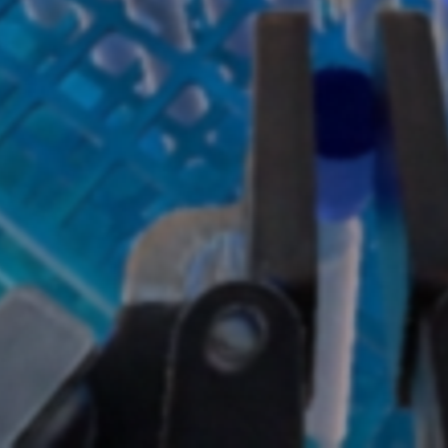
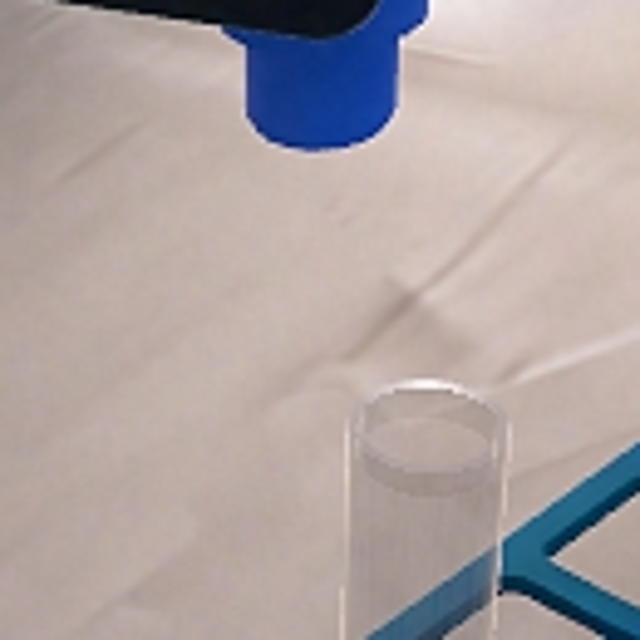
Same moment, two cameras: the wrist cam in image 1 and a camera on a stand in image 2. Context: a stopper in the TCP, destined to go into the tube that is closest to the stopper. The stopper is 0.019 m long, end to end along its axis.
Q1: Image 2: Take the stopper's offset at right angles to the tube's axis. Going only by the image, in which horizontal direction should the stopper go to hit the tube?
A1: Rightward
